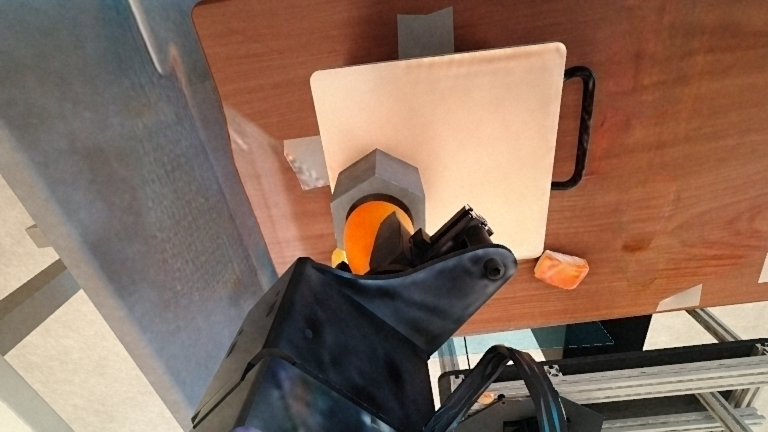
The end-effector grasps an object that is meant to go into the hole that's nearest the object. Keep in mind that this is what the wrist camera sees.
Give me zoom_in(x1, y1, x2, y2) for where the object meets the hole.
zoom_in(310, 150, 450, 290)
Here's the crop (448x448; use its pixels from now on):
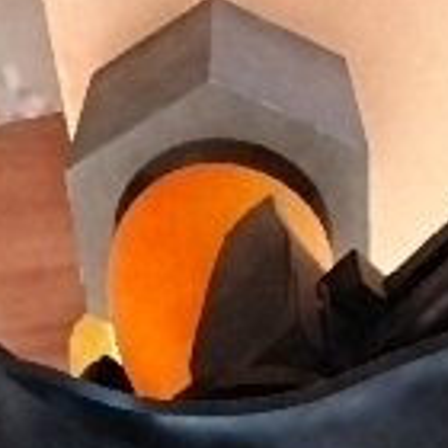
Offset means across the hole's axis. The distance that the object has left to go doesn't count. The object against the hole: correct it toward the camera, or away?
toward the camera
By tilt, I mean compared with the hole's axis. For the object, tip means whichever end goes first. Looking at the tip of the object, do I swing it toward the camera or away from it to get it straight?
Toward
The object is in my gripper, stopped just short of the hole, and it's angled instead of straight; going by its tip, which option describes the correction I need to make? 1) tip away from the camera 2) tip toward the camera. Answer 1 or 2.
2
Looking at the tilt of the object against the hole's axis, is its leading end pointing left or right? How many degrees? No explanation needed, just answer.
1° right
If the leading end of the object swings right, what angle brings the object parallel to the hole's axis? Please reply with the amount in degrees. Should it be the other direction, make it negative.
-1
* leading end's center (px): (221, 263)
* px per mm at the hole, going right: 5.8
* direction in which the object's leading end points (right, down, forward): [0.01, -0.36, 0.93]
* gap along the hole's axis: 6.6 mm
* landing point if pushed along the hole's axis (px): (221, 244)
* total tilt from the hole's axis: 7°
